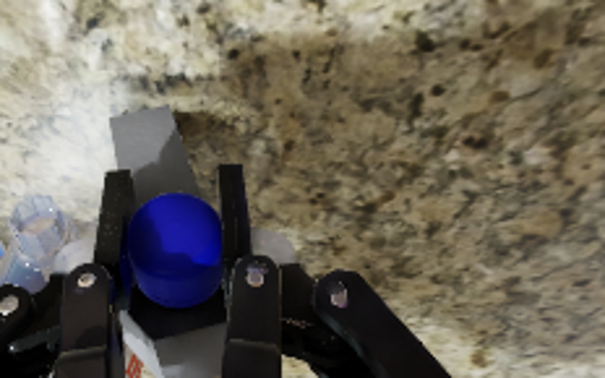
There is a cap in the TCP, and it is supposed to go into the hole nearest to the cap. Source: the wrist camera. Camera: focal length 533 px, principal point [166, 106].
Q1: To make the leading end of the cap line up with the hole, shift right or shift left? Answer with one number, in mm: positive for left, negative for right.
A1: 0.2
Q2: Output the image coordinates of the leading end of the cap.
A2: [180, 263]
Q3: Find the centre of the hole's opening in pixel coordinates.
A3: [179, 262]
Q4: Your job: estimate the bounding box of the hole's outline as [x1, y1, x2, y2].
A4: [128, 220, 230, 312]
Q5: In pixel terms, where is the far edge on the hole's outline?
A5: [171, 220]
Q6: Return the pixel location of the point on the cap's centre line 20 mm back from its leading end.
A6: [173, 229]
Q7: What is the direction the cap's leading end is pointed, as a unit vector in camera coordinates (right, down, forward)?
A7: [0.11, 0.71, 0.70]
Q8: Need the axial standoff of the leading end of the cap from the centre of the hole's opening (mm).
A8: 1.9 mm
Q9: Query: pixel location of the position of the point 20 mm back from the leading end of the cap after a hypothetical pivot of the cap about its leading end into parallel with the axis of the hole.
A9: [173, 227]
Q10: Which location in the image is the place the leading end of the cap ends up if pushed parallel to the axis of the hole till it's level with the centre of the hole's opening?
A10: [180, 266]
